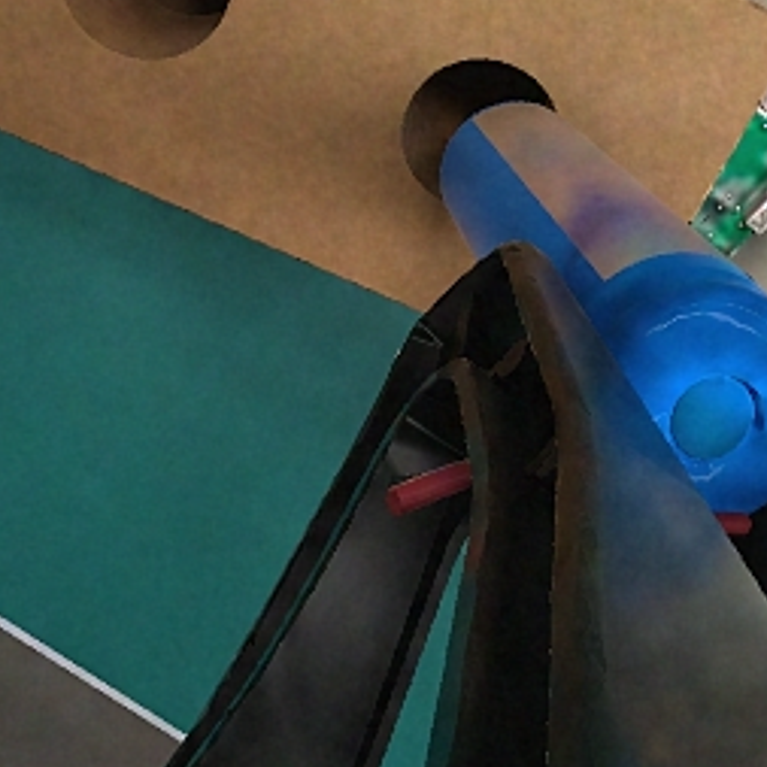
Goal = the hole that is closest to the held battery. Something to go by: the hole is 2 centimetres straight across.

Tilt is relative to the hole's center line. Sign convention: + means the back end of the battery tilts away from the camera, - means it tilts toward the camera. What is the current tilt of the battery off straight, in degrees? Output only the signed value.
-5

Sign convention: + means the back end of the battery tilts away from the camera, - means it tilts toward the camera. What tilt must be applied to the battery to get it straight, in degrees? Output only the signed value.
+5

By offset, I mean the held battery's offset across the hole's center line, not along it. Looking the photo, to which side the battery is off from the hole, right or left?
Right

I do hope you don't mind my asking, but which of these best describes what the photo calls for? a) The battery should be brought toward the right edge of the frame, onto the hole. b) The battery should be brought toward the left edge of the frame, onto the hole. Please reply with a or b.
b

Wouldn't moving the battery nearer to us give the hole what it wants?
Yes

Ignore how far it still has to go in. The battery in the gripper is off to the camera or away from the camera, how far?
Away from the camera, 4 mm.

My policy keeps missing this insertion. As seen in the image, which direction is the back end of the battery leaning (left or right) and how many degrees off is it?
Right, 11 degrees

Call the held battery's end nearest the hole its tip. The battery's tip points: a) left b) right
a

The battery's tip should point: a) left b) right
b
